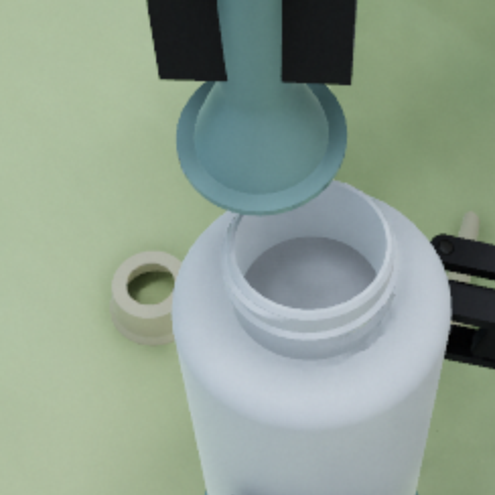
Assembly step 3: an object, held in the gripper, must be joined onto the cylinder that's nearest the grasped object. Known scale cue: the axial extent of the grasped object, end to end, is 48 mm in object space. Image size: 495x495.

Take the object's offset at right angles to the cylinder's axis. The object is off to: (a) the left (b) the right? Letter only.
a
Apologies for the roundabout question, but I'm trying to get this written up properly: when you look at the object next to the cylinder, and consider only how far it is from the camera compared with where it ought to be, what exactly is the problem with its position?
It's too far from the camera
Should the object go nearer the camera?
Yes
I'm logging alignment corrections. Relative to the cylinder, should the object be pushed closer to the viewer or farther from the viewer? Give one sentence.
It should be pushed closer to the viewer.
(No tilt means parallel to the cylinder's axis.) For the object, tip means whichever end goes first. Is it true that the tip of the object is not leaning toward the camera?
Yes
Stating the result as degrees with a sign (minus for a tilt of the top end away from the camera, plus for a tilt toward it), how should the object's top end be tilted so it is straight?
-5°
